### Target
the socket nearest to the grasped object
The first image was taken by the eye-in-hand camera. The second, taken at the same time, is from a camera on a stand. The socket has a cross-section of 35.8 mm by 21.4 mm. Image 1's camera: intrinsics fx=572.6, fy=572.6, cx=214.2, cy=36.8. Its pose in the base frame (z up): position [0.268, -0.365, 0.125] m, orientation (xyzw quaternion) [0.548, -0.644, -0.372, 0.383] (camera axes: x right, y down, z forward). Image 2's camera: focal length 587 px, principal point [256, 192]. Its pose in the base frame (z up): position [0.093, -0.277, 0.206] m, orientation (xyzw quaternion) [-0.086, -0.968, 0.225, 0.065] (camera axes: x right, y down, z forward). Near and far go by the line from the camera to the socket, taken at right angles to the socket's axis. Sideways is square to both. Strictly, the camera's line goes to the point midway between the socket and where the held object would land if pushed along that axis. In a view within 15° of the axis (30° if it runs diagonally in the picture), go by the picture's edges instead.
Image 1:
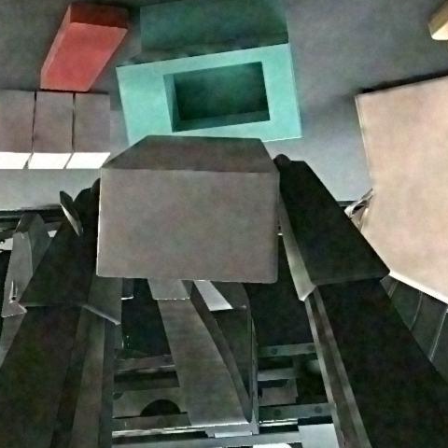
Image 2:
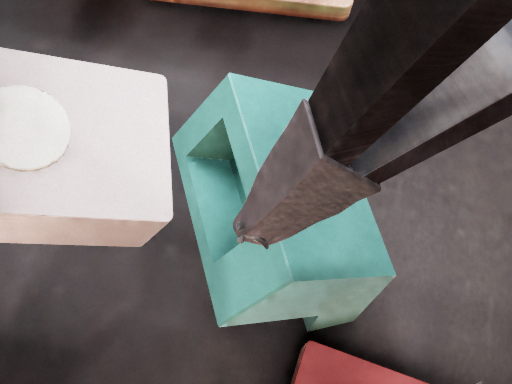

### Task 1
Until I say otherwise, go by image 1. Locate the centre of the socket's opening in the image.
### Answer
[216, 97]
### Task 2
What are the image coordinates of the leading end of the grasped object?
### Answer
[203, 170]
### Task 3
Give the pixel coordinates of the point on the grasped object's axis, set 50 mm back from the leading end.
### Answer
[193, 204]
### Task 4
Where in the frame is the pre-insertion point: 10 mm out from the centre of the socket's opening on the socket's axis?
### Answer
[212, 103]
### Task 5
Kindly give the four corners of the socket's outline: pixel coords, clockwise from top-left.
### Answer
[162, 74], [261, 61], [270, 120], [172, 132]
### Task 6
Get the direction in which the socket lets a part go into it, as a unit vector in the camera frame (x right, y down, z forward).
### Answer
[0.12, -0.11, 0.99]
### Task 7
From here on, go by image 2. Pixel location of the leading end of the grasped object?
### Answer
[155, 163]
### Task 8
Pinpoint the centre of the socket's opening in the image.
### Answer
[217, 190]
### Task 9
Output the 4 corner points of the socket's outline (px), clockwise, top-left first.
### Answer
[222, 117], [255, 231], [213, 263], [185, 156]
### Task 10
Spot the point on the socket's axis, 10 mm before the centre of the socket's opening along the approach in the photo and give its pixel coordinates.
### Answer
[187, 188]
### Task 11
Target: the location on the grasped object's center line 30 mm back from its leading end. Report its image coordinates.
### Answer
[17, 149]
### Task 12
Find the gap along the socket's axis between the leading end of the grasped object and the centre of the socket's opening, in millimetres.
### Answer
29.1 mm
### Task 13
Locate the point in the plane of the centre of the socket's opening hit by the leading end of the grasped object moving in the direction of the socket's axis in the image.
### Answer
[253, 171]
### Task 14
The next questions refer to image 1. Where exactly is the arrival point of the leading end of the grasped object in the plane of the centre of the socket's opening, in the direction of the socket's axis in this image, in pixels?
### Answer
[214, 142]
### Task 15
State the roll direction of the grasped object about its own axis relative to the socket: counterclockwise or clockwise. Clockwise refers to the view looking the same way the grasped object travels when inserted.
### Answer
clockwise
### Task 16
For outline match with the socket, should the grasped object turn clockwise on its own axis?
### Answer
no
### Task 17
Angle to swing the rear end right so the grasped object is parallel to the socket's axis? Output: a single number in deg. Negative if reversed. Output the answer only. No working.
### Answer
0
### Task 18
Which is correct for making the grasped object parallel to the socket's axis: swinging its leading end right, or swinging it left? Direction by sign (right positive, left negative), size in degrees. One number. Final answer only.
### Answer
0
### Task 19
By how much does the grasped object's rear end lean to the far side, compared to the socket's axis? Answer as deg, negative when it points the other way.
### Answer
-12
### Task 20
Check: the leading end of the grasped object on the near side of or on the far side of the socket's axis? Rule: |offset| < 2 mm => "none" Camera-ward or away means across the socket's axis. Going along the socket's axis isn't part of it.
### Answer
far side
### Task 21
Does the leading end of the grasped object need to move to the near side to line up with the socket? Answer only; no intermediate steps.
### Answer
yes
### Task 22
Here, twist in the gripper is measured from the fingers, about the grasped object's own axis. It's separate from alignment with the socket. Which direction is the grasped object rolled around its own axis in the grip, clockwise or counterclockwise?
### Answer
clockwise
